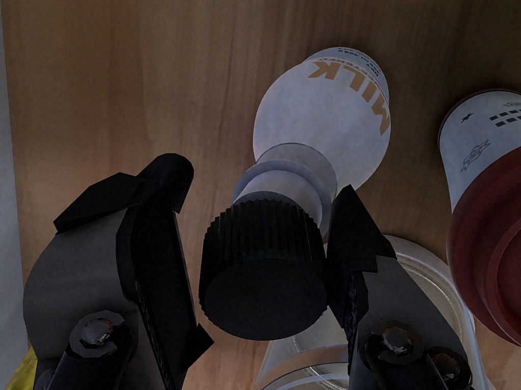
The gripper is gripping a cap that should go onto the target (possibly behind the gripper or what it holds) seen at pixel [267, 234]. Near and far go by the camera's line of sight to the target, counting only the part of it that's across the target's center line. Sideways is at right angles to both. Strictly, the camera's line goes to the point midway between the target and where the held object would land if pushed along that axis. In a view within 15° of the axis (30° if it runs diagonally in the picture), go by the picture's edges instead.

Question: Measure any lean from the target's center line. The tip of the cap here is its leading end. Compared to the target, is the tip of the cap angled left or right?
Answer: Left.
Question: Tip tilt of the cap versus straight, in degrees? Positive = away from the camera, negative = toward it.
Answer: -7°
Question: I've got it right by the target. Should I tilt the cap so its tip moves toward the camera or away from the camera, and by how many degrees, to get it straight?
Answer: Tip away from the camera, 7°
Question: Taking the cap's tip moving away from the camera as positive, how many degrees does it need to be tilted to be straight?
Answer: 7°
